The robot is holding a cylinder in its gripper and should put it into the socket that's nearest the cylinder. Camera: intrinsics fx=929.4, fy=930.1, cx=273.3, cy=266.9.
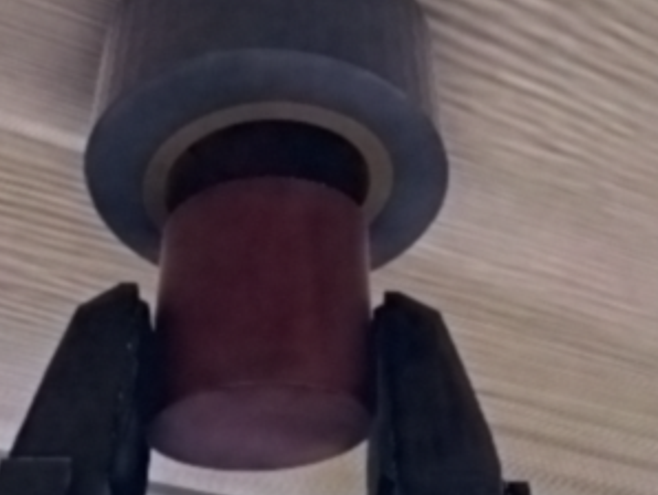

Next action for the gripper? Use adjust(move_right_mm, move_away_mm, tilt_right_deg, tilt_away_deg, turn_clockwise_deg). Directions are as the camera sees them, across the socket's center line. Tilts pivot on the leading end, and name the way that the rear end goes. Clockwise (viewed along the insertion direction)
adjust(0.2, -3.6, 0, -4, 0)
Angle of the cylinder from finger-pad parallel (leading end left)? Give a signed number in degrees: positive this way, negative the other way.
0.1
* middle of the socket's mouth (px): [265, 191]
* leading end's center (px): [263, 236]
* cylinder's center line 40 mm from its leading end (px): [258, 432]
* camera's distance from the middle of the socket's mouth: 18.1 cm
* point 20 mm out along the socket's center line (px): [263, 275]
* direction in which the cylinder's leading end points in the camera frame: [0.02, -0.85, 0.53]
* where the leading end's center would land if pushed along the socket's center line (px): [264, 203]
